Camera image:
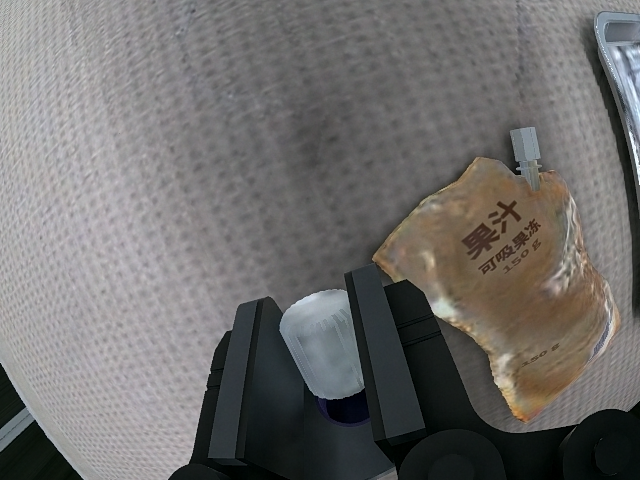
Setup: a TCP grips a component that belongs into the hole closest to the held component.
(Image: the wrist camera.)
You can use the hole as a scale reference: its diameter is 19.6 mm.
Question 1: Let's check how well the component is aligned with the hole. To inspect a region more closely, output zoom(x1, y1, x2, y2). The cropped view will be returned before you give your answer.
zoom(220, 270, 430, 480)
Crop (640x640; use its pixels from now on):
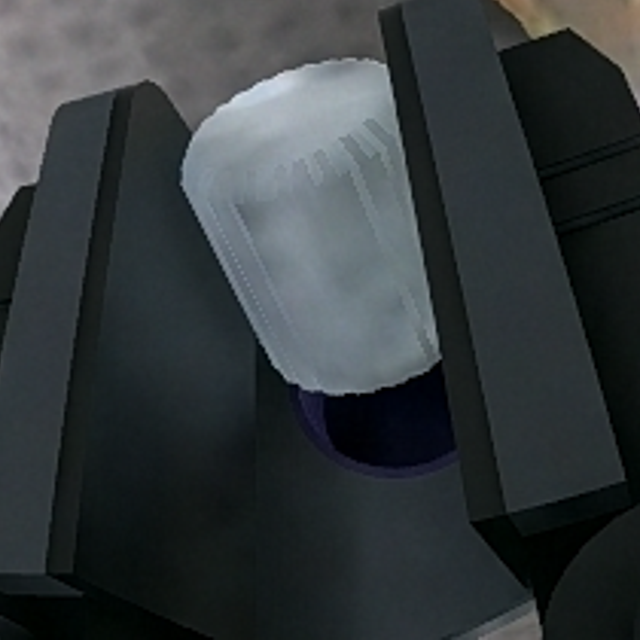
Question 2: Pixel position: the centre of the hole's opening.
x=398, y=371
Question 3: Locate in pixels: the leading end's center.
x=378, y=317
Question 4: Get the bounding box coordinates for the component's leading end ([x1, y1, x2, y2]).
[271, 247, 489, 399]
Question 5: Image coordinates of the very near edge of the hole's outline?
x=438, y=459
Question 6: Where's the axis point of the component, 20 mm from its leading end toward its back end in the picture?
x=292, y=117
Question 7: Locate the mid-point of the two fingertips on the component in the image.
x=311, y=194
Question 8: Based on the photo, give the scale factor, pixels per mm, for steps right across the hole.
10.4
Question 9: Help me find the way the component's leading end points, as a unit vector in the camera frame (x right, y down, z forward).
[0.35, 0.91, 0.21]
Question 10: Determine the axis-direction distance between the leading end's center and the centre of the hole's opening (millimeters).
15.3 mm
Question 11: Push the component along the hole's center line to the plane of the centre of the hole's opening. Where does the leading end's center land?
x=401, y=370
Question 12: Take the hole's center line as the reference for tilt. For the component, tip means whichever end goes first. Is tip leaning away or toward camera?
toward
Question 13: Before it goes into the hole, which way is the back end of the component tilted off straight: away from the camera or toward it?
The back end is tilted 30.5° away from the camera.
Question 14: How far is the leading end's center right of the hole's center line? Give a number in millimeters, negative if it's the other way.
0.3
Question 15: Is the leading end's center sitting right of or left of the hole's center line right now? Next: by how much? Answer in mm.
right, 0.3 mm
